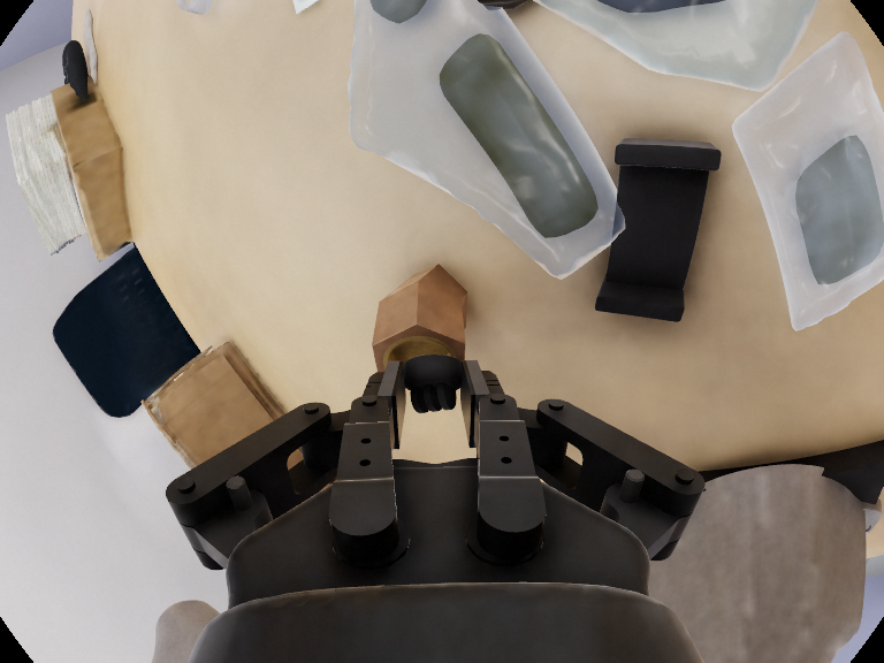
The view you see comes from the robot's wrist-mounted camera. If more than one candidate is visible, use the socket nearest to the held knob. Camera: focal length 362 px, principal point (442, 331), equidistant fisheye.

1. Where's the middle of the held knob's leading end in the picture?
(433, 365)
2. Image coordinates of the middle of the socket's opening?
(419, 363)
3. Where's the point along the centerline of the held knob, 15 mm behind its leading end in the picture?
(433, 398)
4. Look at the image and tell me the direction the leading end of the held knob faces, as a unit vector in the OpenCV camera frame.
[-0.02, -0.89, 0.45]
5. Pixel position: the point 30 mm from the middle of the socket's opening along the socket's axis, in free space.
(418, 414)
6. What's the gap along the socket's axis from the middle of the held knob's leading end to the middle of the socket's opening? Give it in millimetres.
9.0 mm
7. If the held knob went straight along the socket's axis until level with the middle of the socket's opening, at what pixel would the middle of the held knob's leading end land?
(433, 351)
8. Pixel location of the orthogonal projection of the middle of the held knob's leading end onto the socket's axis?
(419, 377)
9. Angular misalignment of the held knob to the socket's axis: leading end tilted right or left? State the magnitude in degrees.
Left, 1°
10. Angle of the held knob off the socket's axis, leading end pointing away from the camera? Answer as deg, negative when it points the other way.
-21
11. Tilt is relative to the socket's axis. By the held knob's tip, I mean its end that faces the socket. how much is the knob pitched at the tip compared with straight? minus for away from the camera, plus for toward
+21°
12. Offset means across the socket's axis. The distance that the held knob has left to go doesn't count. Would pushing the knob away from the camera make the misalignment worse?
No
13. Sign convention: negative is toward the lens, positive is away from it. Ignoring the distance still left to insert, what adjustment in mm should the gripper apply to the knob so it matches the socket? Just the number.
8.0
